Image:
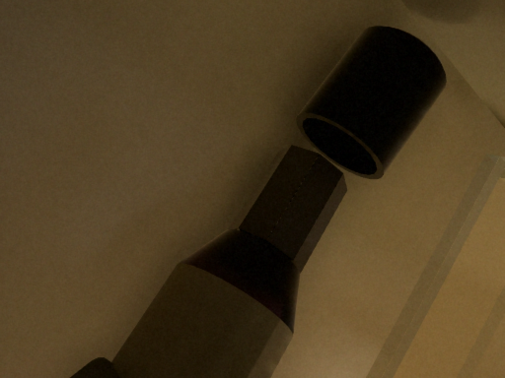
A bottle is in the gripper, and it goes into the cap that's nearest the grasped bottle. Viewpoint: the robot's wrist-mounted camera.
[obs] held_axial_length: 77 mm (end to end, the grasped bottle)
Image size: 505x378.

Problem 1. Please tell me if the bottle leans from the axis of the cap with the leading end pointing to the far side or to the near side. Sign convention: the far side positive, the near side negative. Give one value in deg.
11
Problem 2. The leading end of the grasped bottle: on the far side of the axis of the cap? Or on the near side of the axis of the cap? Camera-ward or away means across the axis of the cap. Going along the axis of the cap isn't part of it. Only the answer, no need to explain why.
far side
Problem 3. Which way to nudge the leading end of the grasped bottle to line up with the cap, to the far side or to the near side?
near side
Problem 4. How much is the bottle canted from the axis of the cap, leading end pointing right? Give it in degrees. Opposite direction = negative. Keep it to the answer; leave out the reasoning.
-5
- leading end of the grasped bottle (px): (312, 171)
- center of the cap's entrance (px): (338, 147)
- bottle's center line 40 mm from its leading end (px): (210, 339)
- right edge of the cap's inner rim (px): (375, 173)
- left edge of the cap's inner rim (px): (302, 121)
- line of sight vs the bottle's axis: 64°
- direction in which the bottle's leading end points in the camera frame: [0.51, -0.78, 0.36]
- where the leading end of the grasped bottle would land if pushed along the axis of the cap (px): (328, 149)
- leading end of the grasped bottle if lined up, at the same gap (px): (321, 170)
